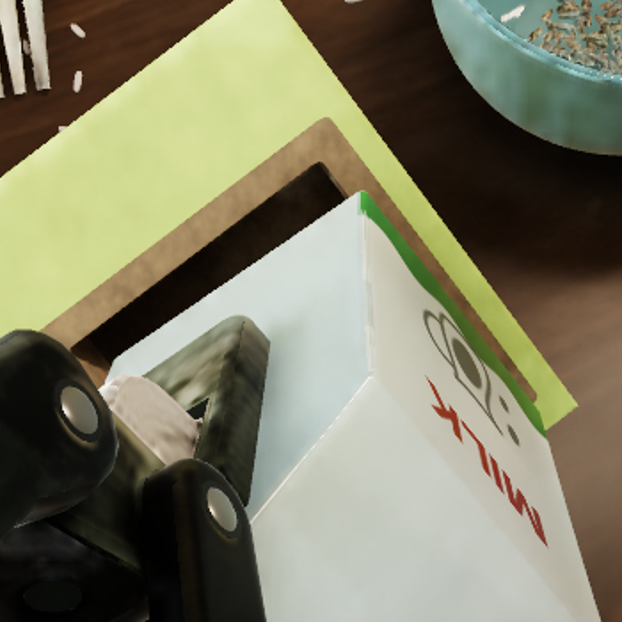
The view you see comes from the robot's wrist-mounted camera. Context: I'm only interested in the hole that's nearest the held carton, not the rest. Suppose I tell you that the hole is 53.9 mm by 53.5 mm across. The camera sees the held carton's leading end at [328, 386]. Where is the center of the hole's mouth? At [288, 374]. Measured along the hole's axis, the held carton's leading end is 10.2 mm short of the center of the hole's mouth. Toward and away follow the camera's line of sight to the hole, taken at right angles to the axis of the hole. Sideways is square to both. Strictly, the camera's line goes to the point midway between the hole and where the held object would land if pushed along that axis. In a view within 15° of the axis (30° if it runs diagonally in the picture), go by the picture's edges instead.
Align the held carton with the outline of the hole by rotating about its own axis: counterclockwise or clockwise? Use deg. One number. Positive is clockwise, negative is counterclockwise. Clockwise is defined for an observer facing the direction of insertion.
0.8
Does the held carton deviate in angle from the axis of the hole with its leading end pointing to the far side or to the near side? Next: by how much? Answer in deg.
11.2° to the near side
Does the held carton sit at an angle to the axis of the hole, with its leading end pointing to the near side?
yes
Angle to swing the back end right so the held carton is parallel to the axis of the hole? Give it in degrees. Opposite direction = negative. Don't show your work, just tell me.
11.7
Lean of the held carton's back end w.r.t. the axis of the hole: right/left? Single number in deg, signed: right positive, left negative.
-11.7
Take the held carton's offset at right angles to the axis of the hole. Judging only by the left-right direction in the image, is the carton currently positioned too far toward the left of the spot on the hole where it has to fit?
No
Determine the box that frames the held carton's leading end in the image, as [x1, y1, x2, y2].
[111, 185, 543, 559]
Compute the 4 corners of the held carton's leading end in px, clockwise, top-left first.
[111, 358], [364, 185], [543, 413], [297, 559]
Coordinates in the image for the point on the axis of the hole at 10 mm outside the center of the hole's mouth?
[293, 391]
